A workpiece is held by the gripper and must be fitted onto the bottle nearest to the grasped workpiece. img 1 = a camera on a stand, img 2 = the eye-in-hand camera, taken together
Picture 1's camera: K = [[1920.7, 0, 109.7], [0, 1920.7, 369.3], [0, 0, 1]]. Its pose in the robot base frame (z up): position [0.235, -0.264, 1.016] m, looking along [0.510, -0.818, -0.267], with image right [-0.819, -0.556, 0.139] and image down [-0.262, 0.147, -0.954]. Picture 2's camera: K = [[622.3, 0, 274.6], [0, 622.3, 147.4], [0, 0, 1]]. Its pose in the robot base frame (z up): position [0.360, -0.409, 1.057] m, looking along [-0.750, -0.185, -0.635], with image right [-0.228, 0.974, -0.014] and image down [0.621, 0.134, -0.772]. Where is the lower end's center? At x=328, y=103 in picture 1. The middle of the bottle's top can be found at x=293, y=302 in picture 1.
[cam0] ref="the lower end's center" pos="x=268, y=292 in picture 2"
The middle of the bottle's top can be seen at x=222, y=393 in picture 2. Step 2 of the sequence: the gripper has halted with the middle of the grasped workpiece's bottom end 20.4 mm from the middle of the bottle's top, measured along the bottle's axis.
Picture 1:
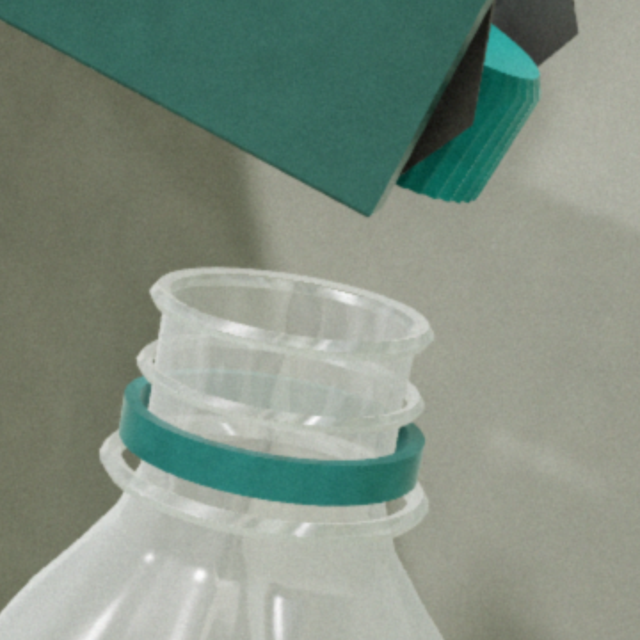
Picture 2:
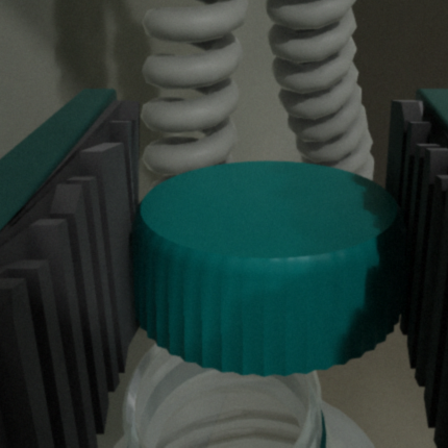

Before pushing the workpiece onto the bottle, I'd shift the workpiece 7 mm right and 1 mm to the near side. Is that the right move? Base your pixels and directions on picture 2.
Not yet. That move goes the wrong way. Swing the workpiece's rear end 3° left and 22° to the near side, pivoting on its lower end. Move the workpiece 7 mm left and 1 mm to the near side. Then guide it straight on.
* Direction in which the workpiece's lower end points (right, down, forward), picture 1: [-0.48, 0.79, 0.38]
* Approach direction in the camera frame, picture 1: [-0.14, 0.95, 0.27]
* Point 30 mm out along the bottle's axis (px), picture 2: x=203, y=251
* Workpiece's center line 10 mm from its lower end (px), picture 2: x=268, y=216
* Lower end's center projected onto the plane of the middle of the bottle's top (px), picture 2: x=271, y=381
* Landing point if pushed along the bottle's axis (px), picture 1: x=291, y=319
